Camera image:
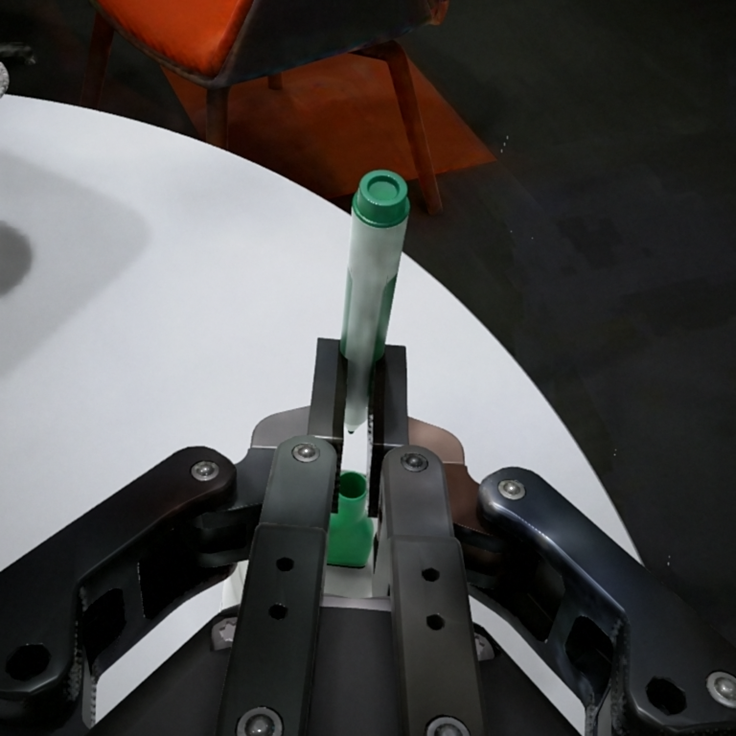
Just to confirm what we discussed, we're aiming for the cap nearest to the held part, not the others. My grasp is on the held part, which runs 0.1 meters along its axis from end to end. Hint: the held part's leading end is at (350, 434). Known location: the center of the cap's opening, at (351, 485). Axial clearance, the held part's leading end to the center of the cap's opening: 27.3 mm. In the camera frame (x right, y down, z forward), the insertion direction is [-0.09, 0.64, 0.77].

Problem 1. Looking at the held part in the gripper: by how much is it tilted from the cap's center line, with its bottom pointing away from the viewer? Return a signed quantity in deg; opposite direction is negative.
10
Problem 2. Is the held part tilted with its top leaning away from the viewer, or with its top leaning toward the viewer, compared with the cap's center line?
toward
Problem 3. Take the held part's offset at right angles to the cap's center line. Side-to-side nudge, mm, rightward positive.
2.3 mm
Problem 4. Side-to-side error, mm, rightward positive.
-2.3 mm
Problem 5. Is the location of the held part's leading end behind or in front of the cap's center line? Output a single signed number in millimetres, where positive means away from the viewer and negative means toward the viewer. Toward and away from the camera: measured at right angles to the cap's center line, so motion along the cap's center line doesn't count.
-0.4
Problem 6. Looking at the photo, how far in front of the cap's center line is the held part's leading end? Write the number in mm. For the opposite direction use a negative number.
0.4
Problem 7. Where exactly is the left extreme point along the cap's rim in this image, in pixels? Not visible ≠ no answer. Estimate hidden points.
(336, 483)
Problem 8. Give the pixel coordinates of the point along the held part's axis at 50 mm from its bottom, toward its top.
(363, 339)
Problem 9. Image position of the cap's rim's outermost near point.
(349, 498)
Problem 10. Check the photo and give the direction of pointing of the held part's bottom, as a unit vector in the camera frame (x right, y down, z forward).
[-0.08, 0.50, 0.86]
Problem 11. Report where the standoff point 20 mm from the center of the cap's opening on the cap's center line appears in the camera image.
(356, 449)
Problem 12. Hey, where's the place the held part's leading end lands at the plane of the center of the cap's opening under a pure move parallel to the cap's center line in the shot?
(343, 485)
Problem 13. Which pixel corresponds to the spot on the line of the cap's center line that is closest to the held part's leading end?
(358, 434)
